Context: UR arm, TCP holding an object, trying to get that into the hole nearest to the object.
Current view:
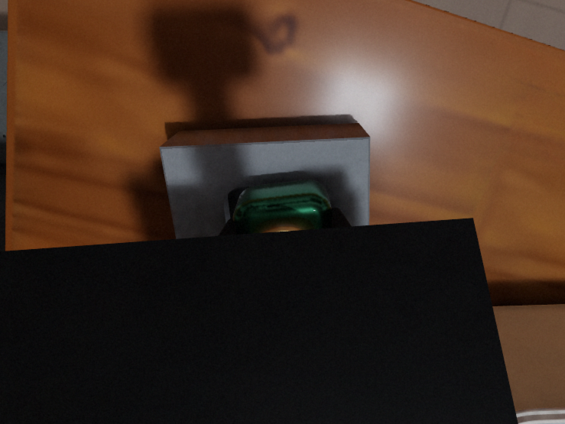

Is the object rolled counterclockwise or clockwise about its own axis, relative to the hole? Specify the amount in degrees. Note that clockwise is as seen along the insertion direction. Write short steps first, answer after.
Across its leading end, its midline runs from [243, 226] to [329, 217]
Matched to the hole, that would run from [243, 224] to [329, 219]
So it's rolled about 4° counterclockwise
Answer: 4 degrees counterclockwise

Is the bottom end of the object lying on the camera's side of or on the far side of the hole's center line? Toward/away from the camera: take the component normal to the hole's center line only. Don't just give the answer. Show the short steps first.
Leading end at [286, 222], hole at [271, 227]
Gap along the axis ≈ 2.3 mm
Pushed straight in, it lands at [286, 219]
Its miss has a component of 8.8 px towards the camera
Scale that way ≈ 1.97 px/mm
Offset = 8.8 / 1.97 = 4.5 mm
Answer: camera's side

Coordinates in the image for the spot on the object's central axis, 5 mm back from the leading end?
[286, 226]

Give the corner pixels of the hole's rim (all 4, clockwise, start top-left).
[221, 188], [314, 183], [317, 264], [231, 269]

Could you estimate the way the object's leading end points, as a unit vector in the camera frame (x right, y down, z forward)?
[-0.07, -0.37, 0.93]

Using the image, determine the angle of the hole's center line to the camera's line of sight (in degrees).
25

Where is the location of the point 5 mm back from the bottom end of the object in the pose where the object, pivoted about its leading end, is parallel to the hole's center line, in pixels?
[286, 226]

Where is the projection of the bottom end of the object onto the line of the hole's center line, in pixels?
[271, 229]
